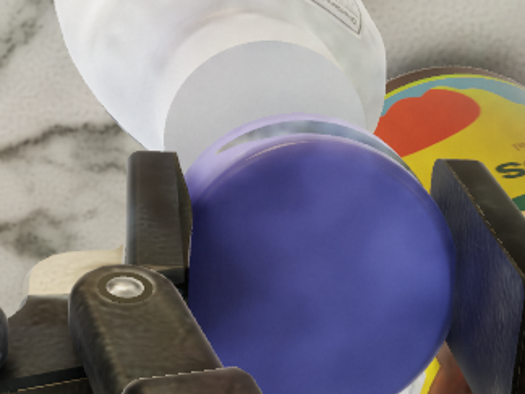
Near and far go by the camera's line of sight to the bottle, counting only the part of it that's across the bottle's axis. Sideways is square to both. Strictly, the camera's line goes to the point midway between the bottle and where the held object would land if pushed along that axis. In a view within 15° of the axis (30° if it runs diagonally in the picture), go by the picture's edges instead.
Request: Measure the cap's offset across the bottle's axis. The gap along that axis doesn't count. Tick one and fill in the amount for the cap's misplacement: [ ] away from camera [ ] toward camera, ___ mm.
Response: Away from camera, 2.8 mm

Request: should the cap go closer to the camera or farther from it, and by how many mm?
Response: closer to the camera, 2.8 mm

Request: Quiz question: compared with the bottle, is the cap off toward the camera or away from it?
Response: Away from it

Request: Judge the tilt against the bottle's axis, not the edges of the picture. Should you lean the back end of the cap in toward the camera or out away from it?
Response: away

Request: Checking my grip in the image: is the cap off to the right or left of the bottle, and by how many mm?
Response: Left, 1.6 mm
